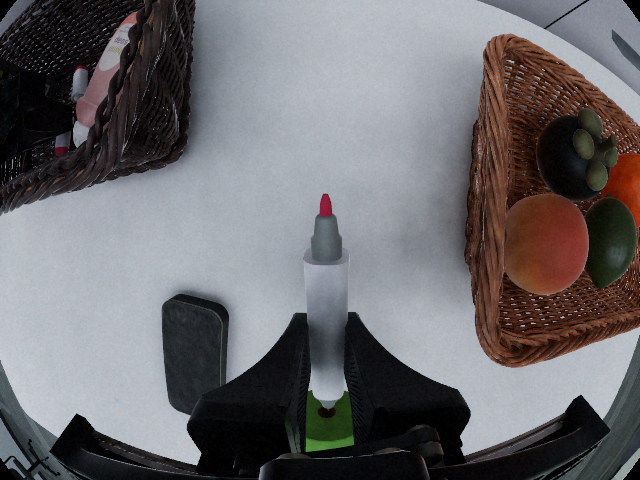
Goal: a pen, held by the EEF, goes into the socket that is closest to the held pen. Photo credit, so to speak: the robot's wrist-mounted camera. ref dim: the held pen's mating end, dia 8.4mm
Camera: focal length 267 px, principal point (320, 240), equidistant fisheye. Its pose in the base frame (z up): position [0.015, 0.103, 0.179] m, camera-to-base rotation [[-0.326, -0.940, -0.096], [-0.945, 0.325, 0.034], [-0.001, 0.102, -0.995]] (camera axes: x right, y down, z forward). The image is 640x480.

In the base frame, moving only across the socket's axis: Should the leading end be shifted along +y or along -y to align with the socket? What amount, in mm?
+y, 0.8 mm

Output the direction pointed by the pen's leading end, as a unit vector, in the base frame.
[-0.92, 0.29, -0.28]

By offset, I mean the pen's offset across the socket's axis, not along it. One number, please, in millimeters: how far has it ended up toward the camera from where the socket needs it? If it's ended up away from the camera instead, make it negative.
+4.1 mm

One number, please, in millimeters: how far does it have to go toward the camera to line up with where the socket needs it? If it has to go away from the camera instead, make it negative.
-4.1 mm

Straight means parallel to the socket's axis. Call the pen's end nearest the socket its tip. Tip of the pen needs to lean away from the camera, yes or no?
No

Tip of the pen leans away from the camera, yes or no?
Yes

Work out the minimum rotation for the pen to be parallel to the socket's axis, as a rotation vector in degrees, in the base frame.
[5, 15, -1]

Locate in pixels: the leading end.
(328, 410)

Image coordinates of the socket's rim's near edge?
(326, 417)

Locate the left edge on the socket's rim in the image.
(317, 411)

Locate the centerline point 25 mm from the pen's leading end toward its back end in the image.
(328, 386)

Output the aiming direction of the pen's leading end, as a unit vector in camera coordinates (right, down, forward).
[0.02, 0.93, 0.38]

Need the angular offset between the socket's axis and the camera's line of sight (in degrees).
47°

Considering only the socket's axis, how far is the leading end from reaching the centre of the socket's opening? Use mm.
5.0 mm

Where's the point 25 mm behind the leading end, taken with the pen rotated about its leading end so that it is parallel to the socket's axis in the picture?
(328, 377)

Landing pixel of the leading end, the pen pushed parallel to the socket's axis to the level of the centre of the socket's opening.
(328, 416)
